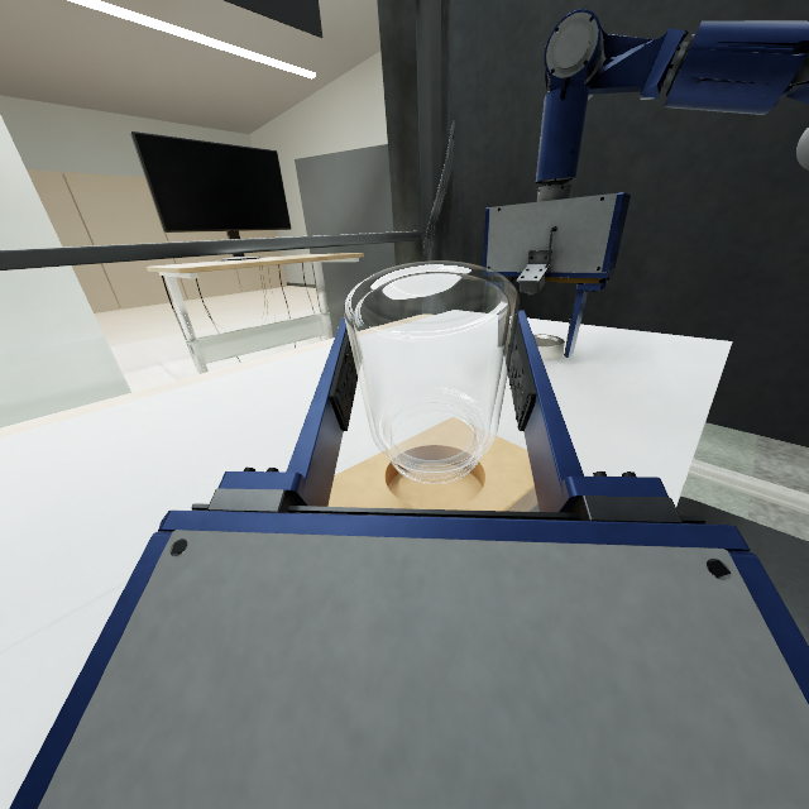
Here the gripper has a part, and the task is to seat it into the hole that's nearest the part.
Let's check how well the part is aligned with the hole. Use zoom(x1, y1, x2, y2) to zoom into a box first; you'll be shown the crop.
zoom(220, 200, 640, 620)
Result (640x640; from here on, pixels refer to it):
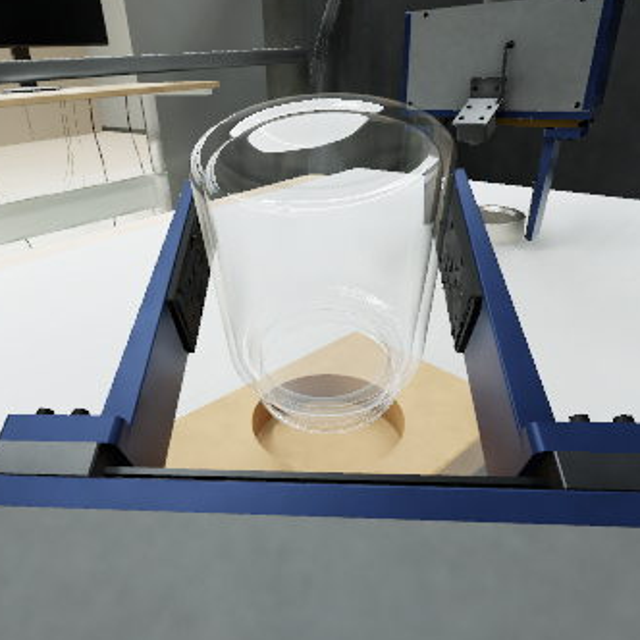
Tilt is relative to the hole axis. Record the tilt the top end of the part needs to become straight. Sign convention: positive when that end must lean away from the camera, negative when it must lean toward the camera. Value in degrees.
17°
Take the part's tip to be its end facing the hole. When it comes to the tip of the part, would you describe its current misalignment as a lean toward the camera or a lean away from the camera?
Away
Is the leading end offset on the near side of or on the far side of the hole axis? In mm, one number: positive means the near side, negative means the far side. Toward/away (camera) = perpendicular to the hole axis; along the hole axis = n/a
-3.0
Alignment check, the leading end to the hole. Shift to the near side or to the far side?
Near side
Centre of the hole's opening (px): (327, 416)
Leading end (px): (325, 373)
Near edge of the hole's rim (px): (328, 471)
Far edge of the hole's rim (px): (326, 374)
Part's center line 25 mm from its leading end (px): (324, 331)
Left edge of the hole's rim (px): (252, 416)
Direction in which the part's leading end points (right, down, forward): [0.07, 0.73, 0.68]
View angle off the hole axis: 52°
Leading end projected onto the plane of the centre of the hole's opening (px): (326, 412)
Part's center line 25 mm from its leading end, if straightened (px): (324, 320)
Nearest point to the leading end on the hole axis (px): (326, 377)
